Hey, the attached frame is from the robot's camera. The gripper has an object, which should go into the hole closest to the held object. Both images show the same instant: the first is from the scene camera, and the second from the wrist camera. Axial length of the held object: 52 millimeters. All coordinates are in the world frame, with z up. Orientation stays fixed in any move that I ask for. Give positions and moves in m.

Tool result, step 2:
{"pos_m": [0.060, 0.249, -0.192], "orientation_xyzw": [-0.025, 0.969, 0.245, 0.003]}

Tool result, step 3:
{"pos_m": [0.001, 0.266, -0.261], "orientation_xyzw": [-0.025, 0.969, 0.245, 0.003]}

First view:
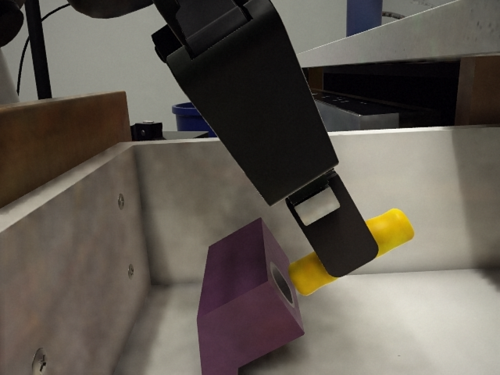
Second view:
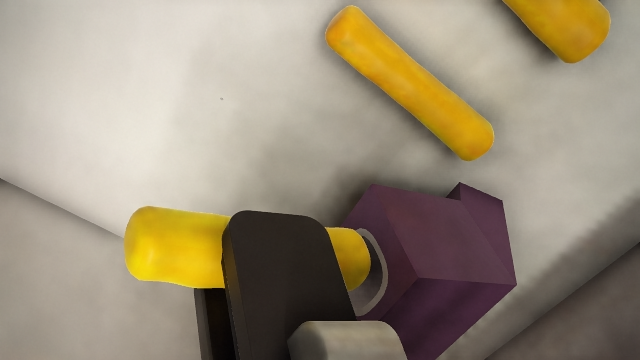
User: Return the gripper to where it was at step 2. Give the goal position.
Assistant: [0.060, 0.249, -0.192]
